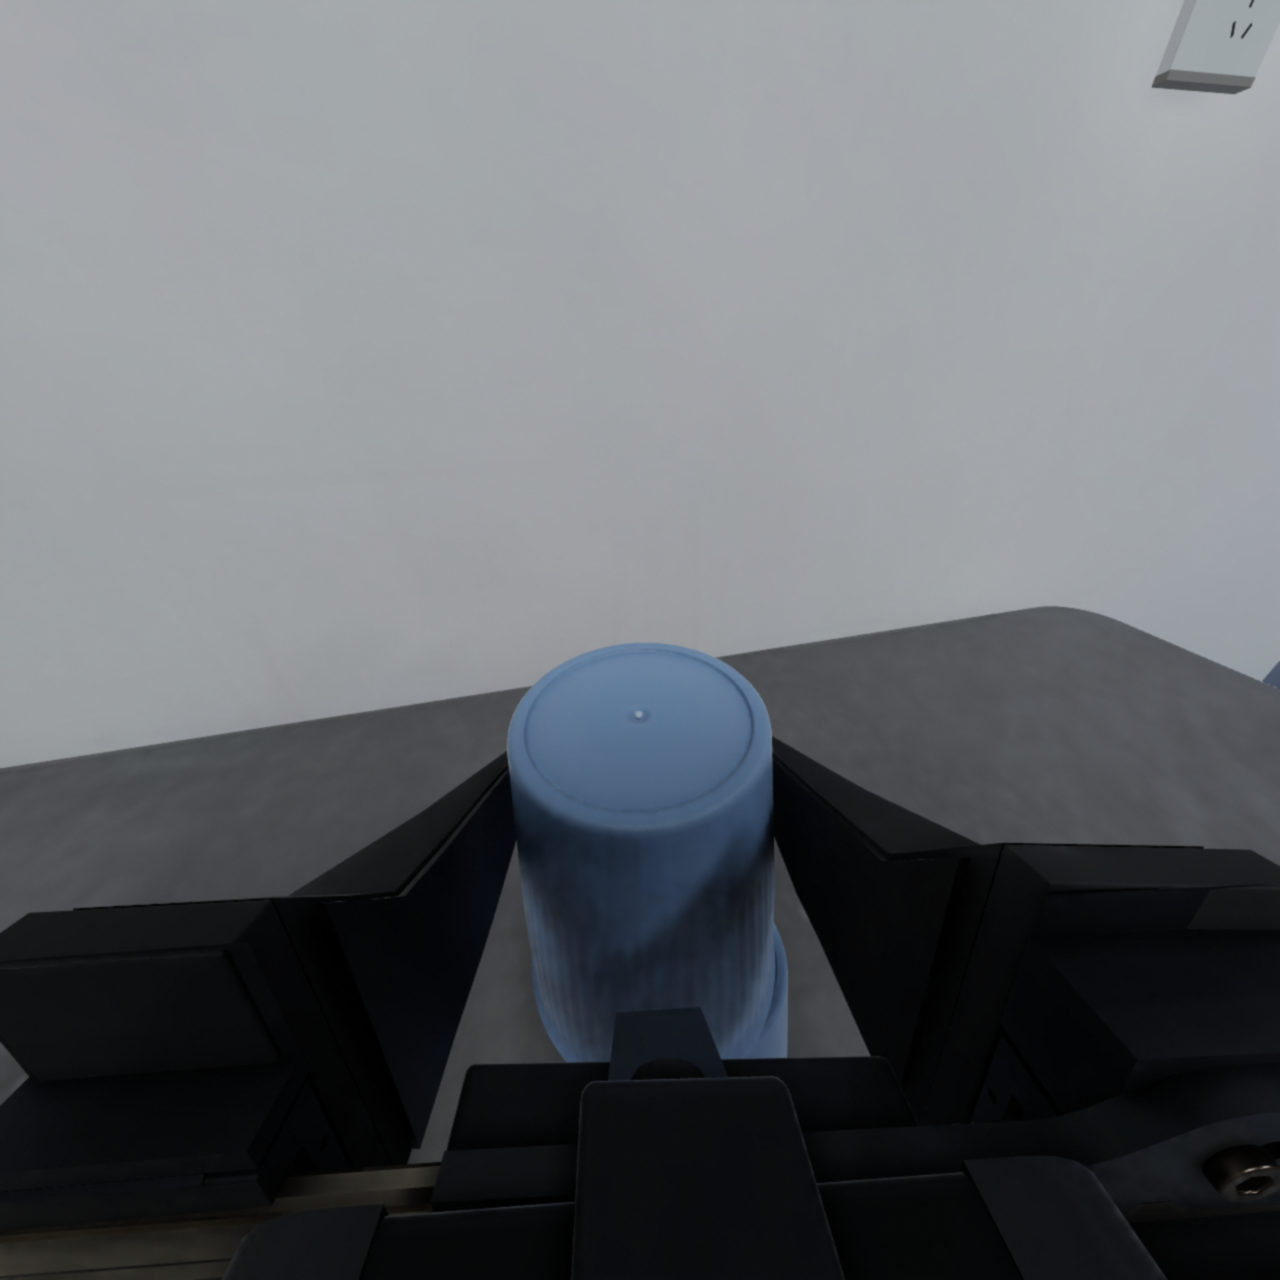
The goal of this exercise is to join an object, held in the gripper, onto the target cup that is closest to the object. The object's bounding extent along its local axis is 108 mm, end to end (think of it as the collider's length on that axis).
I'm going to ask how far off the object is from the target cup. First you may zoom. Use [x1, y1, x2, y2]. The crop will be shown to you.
[350, 600, 990, 1240]
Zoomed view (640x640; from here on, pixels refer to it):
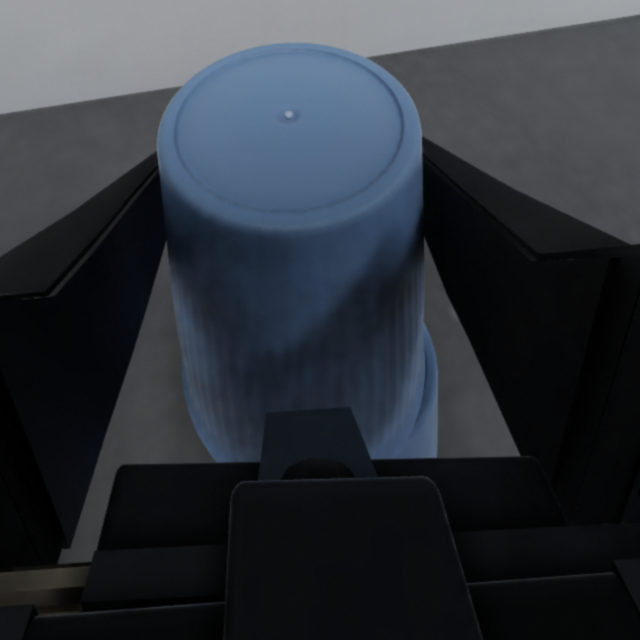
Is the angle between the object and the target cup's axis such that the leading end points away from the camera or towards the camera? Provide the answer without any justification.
away
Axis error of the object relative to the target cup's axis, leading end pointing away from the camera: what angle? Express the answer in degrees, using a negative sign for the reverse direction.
2
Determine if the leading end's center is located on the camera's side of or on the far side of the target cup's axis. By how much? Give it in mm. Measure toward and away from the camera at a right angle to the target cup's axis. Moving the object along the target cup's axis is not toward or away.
camera's side, 2.6 mm
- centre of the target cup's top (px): (357, 348)
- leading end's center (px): (302, 335)
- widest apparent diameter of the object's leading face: 278 px
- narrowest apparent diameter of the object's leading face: 241 px
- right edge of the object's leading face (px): (423, 346)
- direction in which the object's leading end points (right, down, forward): [0.04, 0.83, 0.56]
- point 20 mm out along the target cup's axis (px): (360, 320)
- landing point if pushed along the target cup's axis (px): (302, 351)
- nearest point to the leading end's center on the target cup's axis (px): (359, 332)
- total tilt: 2 deg
